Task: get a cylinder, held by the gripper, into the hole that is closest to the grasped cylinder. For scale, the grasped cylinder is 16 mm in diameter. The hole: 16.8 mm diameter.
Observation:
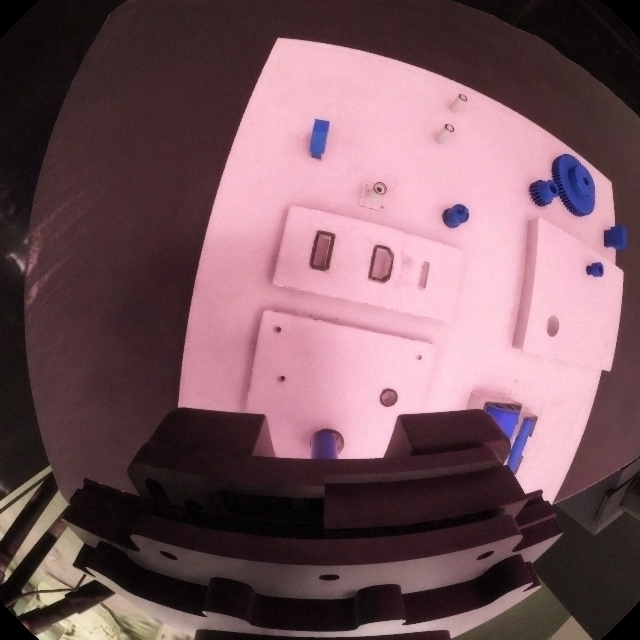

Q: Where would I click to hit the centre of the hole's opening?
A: x=327, y=443
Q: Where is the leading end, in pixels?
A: x=323, y=441
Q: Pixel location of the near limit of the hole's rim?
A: x=325, y=432
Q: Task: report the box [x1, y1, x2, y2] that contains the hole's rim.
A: [314, 432, 340, 454]
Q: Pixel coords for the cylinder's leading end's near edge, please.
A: x=321, y=430
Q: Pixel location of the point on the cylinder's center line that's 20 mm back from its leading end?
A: x=323, y=457
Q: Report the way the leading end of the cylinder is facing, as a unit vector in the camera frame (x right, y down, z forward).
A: [0.01, -0.09, 1.00]
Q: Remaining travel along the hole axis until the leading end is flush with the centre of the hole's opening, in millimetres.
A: 2.3 mm
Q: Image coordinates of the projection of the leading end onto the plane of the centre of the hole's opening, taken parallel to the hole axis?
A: x=323, y=439
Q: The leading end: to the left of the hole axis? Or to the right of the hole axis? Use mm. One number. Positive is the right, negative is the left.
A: -1.9
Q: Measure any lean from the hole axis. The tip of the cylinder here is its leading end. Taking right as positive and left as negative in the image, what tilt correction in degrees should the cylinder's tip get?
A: -4°
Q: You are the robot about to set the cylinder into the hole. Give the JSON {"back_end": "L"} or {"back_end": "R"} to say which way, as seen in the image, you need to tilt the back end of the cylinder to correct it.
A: {"back_end": "R"}
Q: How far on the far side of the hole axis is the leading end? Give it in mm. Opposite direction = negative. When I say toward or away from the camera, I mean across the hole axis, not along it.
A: -3.5
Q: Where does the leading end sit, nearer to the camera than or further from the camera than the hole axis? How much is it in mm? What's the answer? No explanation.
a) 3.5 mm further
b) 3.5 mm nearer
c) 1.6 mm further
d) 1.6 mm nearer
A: b
